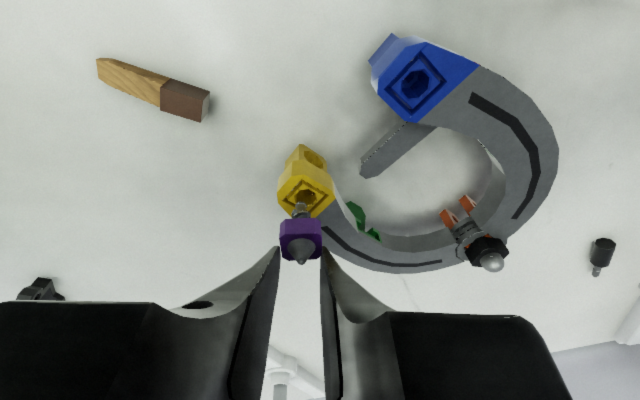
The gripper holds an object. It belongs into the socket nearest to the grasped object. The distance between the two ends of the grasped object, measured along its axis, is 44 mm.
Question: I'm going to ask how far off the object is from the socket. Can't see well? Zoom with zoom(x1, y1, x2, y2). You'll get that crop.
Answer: zoom(260, 160, 360, 260)
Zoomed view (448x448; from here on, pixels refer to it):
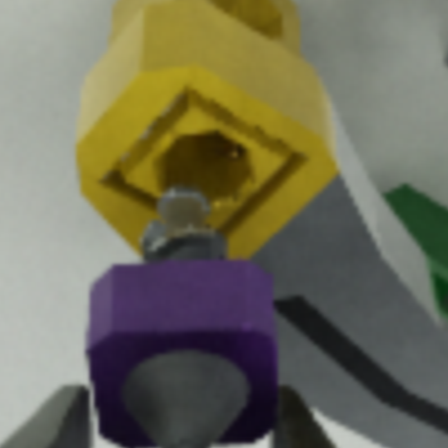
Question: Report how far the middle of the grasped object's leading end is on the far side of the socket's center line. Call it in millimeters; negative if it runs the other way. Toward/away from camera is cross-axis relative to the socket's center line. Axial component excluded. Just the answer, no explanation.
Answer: +3
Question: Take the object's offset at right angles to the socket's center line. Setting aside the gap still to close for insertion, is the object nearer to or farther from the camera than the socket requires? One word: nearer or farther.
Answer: farther
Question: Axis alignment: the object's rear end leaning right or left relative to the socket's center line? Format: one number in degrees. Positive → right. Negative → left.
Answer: +1
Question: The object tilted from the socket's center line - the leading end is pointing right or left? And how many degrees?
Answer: Left, 1 deg
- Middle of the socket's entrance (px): [205, 171]
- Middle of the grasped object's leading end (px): [184, 195]
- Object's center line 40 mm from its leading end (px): [185, 434]
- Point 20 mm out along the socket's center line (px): [204, 276]
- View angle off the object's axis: 41 deg
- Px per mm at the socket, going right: 7.4
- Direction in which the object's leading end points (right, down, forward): [-0.06, -0.65, 0.76]
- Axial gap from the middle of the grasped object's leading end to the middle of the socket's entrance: 1 mm
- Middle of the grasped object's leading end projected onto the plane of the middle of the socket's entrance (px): [184, 188]
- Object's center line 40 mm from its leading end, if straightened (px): [177, 435]
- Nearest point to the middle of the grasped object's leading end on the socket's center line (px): [205, 178]
